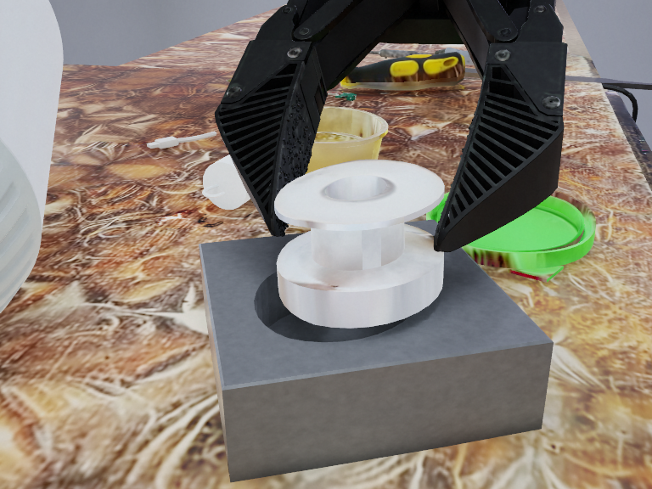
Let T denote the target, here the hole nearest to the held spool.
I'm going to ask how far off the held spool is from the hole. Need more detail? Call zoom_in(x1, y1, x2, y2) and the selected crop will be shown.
zoom_in(180, 20, 550, 390)
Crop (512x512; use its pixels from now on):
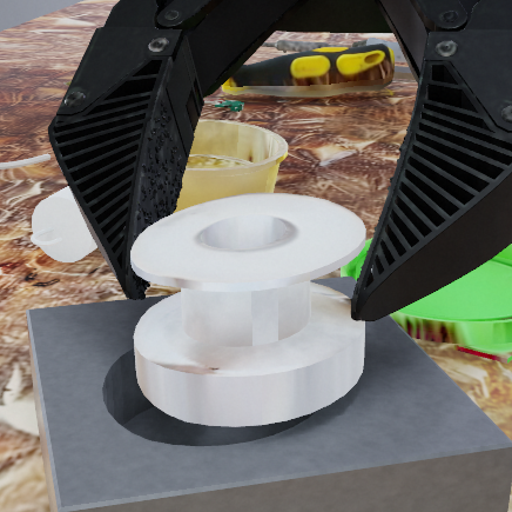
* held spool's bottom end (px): (244, 361)
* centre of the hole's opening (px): (211, 381)
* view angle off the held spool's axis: 61.0°
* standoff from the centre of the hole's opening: 5 mm
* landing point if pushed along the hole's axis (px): (244, 382)

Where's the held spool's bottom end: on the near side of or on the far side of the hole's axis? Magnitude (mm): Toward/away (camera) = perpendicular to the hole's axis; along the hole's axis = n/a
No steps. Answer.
0 mm

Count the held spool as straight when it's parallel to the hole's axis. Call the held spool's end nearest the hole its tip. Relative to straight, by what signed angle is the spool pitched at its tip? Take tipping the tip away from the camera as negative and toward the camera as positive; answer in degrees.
-1.5°

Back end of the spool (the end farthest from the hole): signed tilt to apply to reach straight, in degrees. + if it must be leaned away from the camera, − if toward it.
1.5°

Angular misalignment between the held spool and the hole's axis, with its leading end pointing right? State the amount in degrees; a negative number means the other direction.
+1.7

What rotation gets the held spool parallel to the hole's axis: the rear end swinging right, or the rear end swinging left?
right
